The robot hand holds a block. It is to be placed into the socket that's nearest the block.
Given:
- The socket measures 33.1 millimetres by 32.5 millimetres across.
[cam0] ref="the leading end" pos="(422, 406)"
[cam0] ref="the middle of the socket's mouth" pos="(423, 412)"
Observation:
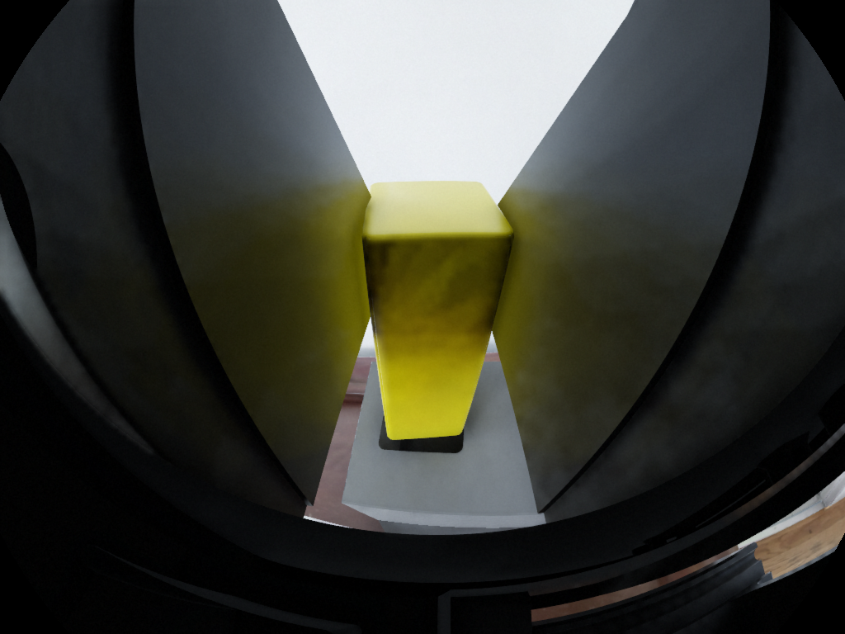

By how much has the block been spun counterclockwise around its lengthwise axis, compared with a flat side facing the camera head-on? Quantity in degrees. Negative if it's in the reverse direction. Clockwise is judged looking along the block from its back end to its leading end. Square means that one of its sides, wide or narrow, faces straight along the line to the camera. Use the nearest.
+8.5
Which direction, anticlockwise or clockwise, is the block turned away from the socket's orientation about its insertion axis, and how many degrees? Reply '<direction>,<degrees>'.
anticlockwise,11.6
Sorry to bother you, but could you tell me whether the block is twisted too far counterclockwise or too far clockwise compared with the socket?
Counterclockwise
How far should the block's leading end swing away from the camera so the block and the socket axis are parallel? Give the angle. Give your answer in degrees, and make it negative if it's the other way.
0.0
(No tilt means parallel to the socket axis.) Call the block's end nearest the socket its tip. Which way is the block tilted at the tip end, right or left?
Left
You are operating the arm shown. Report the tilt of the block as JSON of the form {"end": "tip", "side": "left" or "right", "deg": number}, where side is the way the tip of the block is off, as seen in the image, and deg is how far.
{"end": "tip", "side": "left", "deg": 11.1}
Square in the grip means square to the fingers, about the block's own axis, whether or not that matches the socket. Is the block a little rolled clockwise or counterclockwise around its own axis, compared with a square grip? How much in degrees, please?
Counterclockwise, 7.1°
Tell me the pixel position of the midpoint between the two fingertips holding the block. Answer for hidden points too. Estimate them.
(427, 247)
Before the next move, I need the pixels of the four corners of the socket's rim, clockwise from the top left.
(390, 376), (466, 377), (462, 453), (377, 449)
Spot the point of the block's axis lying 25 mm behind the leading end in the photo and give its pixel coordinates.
(424, 367)
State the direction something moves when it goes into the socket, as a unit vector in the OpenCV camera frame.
[0.15, 0.66, 0.73]
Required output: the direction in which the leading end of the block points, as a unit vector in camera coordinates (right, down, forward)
[-0.03, 0.71, 0.70]
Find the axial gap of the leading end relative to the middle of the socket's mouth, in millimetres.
5.8 mm
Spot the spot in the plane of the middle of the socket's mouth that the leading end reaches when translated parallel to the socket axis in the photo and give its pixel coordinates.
(424, 412)
